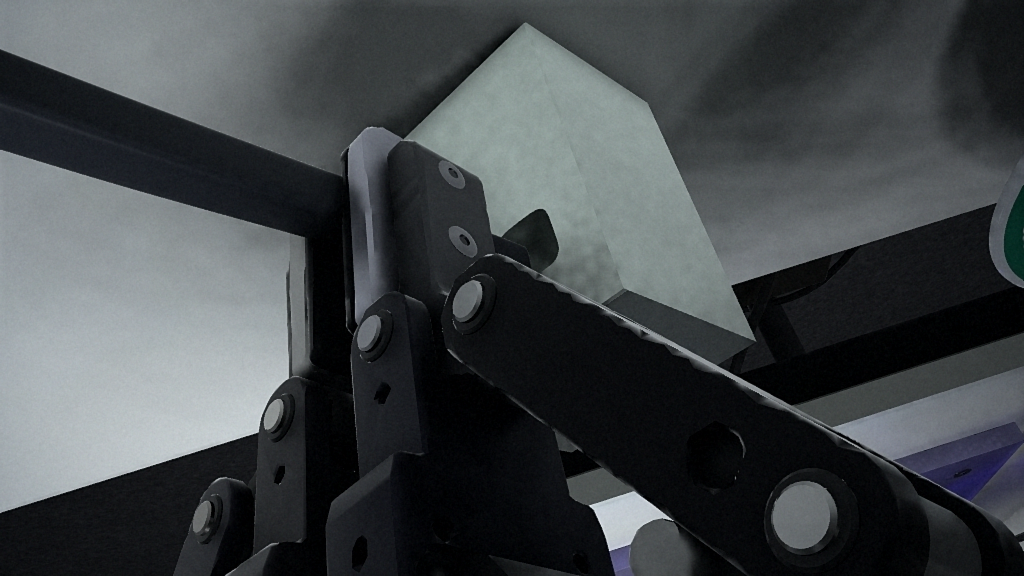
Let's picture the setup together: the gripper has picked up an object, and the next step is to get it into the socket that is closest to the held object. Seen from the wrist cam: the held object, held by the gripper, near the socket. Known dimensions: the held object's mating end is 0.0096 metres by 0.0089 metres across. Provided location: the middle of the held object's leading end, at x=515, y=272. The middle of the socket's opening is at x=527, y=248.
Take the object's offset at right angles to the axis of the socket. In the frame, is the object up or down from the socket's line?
It's down from the line in the frame.
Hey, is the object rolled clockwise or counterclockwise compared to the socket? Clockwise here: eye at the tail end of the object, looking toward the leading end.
Clockwise
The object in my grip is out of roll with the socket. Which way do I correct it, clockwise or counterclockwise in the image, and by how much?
Counterclockwise, by 10.0°.
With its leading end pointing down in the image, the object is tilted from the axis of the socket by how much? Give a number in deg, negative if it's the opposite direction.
-1.5
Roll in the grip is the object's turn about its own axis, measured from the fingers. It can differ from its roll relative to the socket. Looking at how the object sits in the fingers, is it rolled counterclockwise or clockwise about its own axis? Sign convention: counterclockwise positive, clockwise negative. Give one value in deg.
-11.4
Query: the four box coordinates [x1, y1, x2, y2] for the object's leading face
[496, 242, 536, 301]
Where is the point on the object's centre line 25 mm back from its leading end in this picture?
x=415, y=239
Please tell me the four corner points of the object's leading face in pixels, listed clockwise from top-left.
x=496, y=261, x=529, y=242, x=536, y=283, x=502, y=301
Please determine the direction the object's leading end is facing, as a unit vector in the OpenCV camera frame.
[0.69, 0.21, 0.69]
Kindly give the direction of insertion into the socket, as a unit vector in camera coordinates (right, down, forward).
[0.68, 0.24, 0.69]
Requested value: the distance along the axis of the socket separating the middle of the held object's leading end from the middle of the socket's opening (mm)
1.2 mm
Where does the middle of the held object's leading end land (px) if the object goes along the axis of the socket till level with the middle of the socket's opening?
x=520, y=273
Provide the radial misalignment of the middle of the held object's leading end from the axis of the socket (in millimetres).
5.1 mm
